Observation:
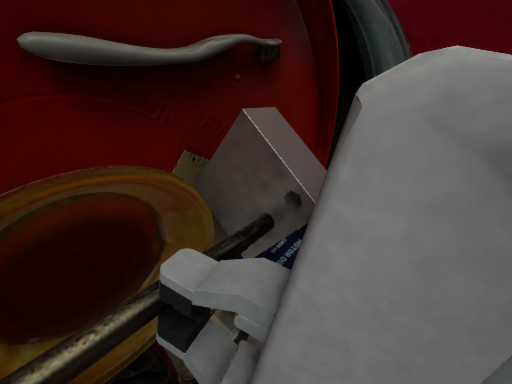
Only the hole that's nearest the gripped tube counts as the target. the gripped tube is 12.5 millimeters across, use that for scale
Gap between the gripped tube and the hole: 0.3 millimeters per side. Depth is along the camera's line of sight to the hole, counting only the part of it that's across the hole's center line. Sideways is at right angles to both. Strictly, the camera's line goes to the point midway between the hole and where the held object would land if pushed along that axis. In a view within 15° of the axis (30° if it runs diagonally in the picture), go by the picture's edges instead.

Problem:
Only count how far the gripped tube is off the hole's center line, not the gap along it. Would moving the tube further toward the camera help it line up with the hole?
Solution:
No
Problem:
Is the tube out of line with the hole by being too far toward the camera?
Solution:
Yes
